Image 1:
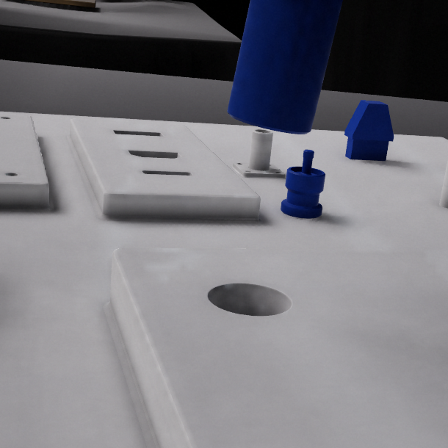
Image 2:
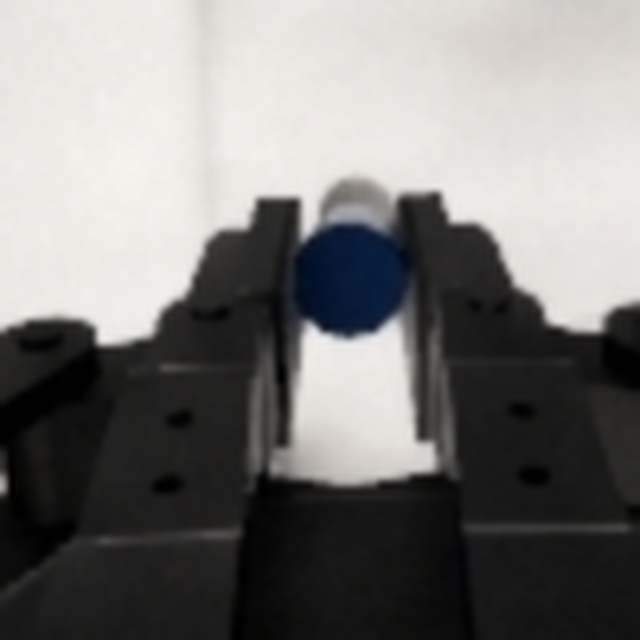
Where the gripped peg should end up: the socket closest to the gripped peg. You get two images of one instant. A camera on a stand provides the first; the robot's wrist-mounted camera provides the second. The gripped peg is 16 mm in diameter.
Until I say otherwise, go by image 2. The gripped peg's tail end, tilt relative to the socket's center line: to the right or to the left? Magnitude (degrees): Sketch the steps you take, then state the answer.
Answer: Leading end at (353, 247)
30 mm back along its center line: (350, 265)
If it were straight, that would be at (349, 287)
The difference has a component of 1.0 px to the right
At about 6.41 px/mm, that's 1.0 / 6.41 = 0.2 mm
Its tail end leans asin(0.2 / 30) = 0° that way
=> 0 degrees

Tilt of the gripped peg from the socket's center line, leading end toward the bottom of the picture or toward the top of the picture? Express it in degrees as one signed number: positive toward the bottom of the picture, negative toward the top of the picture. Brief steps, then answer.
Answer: Leading end at (353, 247)
30 mm back along its center line: (350, 265)
If it were straight, that would be at (349, 287)
The difference has a component of 21.8 px toward the top of the picture
At about 6.29 px/mm, that's 21.8 / 6.29 = 3.5 mm
Its tail end leans asin(3.5 / 30) = 7° that way, so its leading end points toward the bottom of the picture
=> 7

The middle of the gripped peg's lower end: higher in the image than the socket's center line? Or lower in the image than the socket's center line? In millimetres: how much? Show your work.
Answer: Leading end at (353, 247), socket at (357, 213)
Gap along the axis ≈ 35.3 mm
Pushed straight in, it lands at (355, 213)
Its miss has a component of 0.1 px toward the bottom of the picture
Scale that way ≈ 4.48 px/mm
Offset = 0.1 / 4.48 = 0.0 mm
=> 0.0 mm

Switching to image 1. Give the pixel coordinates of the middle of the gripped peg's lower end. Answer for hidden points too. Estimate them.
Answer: (268, 123)

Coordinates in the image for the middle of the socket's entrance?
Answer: (249, 298)

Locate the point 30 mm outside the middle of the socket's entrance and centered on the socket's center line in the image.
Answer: (266, 151)

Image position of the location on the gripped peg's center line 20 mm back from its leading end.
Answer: (293, 13)

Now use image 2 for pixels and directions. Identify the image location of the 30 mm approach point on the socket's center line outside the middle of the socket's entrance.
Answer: (355, 241)

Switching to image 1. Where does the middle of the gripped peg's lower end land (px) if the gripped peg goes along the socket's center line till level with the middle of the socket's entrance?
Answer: (249, 297)
